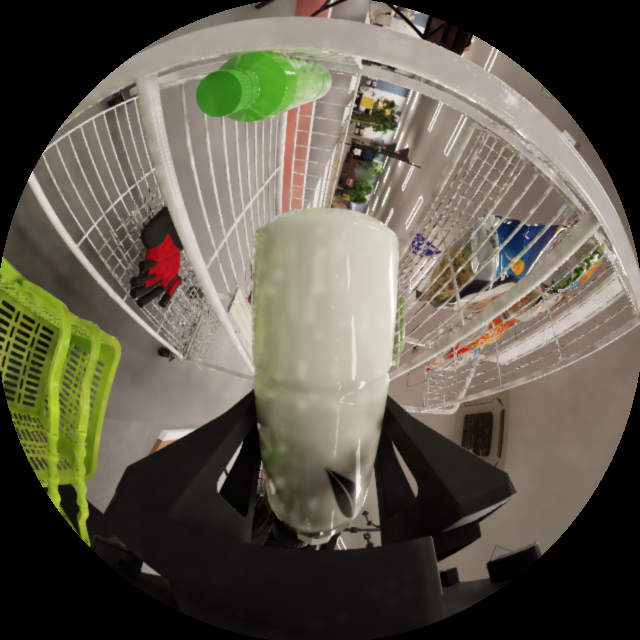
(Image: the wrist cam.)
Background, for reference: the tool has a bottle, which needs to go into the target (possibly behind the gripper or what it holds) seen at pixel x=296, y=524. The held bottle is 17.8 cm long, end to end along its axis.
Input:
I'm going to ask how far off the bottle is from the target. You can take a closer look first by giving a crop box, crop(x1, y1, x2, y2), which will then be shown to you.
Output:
crop(230, 430, 390, 590)
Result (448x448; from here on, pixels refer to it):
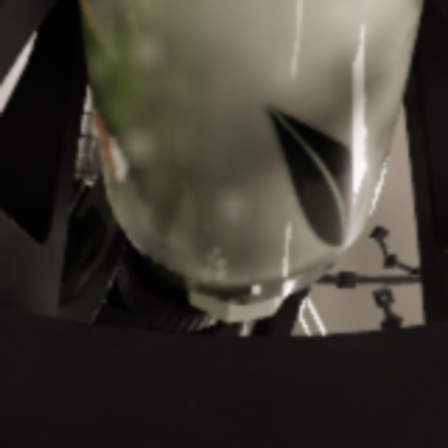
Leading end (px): [237, 280]
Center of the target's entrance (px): [187, 263]
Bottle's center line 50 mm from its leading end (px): [242, 167]
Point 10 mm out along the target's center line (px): [195, 246]
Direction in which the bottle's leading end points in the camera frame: [-0.03, 0.99, 0.13]
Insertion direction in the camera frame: [-0.25, 0.96, 0.14]
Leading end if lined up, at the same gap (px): [191, 254]
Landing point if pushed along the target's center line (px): [232, 288]

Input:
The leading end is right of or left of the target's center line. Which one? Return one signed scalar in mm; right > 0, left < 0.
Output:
+13.1

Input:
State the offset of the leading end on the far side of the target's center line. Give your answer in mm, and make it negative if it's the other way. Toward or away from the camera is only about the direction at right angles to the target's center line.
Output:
-1.8

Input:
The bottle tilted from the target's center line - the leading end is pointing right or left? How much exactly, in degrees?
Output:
Right, 12°

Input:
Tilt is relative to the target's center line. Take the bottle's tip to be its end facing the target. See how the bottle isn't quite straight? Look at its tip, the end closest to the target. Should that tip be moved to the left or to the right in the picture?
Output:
Left
